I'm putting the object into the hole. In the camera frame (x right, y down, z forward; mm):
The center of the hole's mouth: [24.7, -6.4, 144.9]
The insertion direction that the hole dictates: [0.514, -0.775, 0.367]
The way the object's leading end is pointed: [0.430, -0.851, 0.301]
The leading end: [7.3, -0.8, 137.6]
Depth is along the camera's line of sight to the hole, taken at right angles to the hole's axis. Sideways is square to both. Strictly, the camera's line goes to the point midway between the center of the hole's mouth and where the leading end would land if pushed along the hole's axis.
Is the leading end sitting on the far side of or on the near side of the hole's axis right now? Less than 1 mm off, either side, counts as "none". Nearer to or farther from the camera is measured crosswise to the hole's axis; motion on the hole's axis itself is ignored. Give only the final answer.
Near side

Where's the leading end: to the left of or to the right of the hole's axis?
Left

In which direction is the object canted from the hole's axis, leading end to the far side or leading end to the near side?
Near side

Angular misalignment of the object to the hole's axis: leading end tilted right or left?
Left
